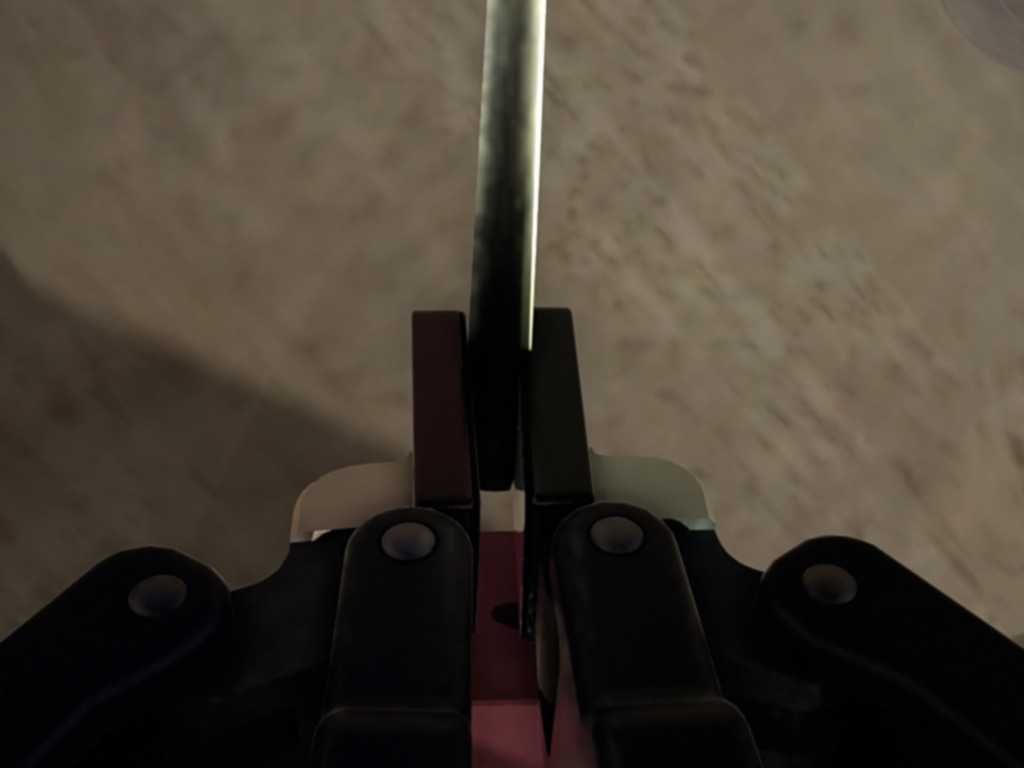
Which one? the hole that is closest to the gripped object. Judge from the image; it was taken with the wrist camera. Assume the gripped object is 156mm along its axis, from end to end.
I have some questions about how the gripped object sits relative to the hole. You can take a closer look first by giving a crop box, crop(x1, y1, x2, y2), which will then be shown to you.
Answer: crop(290, 338, 720, 768)
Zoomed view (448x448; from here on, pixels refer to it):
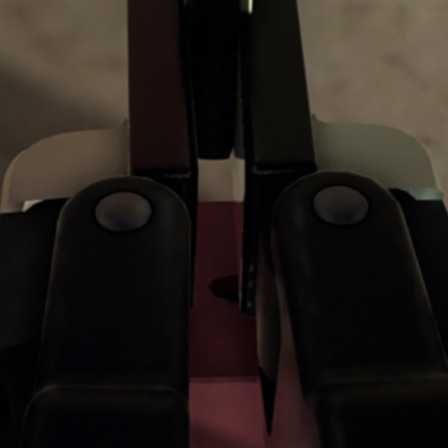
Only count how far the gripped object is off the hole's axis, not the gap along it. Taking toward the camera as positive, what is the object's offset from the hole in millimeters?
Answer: -2 mm
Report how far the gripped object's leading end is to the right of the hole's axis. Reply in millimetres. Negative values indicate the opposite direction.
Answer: -6
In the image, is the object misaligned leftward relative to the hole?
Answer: Yes
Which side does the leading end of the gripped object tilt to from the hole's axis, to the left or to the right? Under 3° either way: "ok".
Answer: ok
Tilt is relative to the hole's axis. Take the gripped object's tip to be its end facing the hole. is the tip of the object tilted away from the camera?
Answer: yes
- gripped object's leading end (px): [211, 157]
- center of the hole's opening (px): [255, 290]
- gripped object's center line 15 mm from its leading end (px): [216, 55]
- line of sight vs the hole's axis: 50°
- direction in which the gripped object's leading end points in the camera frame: [-0.05, 0.82, 0.57]
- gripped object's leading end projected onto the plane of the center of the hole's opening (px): [205, 275]
